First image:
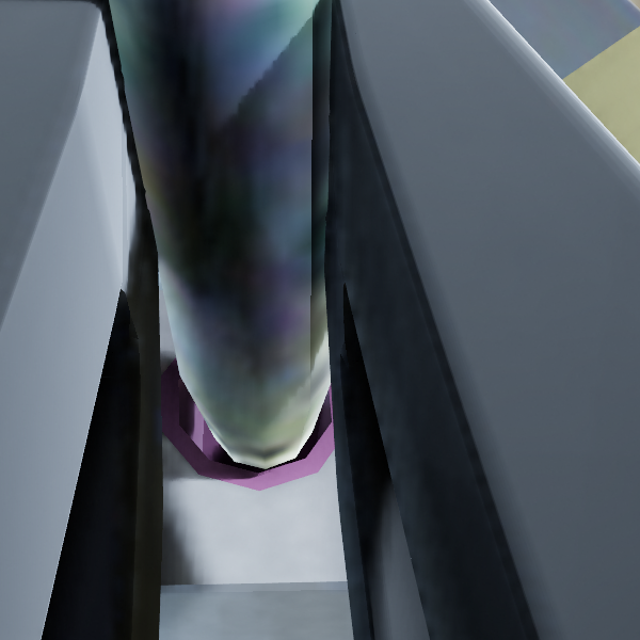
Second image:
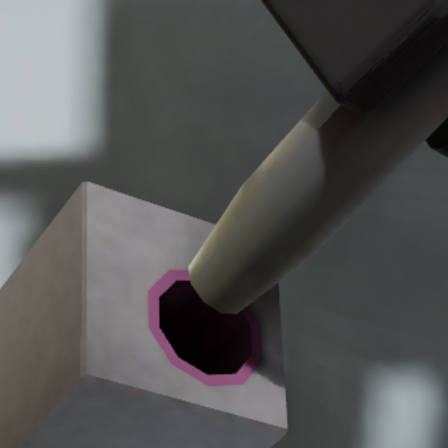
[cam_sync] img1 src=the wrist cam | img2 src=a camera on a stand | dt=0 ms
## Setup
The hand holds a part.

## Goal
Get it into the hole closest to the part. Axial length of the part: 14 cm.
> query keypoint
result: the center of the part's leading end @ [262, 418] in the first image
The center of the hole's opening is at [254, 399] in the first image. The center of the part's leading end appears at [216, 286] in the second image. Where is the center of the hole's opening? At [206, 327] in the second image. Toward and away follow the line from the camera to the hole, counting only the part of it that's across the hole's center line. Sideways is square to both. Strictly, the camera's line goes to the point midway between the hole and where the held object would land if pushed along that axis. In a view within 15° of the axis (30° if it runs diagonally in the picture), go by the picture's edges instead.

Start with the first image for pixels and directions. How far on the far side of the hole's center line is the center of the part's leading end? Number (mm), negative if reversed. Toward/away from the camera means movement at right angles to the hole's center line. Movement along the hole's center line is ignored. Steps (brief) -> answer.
The first image: leading end at [262, 418], hole at [254, 399]
The second image: leading end at [216, 286], hole at [206, 327]
Let g be the gap along the axis, d the offset away from the first image's camera, and s the offset to the right in the first image
s ≈ 0.6 mm
In the first image it looks -1.1 mm out along the axis: 0.51 g + 0.86 d - 0.01 s = -1.1
In the second image it looks 3.4 mm out along the axis: 0.7 g - 0.62 d - 0.34 s = 3.4
Solving: g = 2.6 mm, d = -2.8 mm
Final answer: -2.8
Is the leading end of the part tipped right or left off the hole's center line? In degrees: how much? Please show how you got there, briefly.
Leading end at [262, 418]
30 mm back along its center line: [242, 156]
If it were straight, that would be at [297, 84]
The difference has a component of 46.3 px left
At about 22.52 px/mm, that's 46.3 / 22.52 = 2.1 mm
Its back end leans asin(2.1 / 30) = 4° that way, so its leading end points right
Final answer: Right, 4°
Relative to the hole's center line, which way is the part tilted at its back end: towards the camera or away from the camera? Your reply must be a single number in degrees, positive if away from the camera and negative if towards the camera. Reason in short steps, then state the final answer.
If it were straight, the part would be seen about 30° from end-on
It's seen about 22° from end-on
Its back end leans 30 - 22 = 8° towards the camera, so its leading end points away from the camera
Final answer: -8
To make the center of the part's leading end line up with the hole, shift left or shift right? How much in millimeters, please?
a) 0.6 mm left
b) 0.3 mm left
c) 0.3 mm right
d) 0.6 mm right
a
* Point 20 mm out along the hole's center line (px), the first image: [272, 209]
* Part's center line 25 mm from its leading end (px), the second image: [380, 110]
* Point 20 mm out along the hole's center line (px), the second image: [319, 209]
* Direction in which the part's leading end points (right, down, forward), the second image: [-0.60, 0.54, 0.59]
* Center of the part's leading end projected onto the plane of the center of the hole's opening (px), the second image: [202, 300]
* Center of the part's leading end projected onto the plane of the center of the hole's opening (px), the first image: [260, 439]
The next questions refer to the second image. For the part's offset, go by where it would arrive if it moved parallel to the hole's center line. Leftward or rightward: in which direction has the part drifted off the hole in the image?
Leftward
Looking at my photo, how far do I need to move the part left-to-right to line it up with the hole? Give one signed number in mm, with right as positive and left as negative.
+1.9 mm
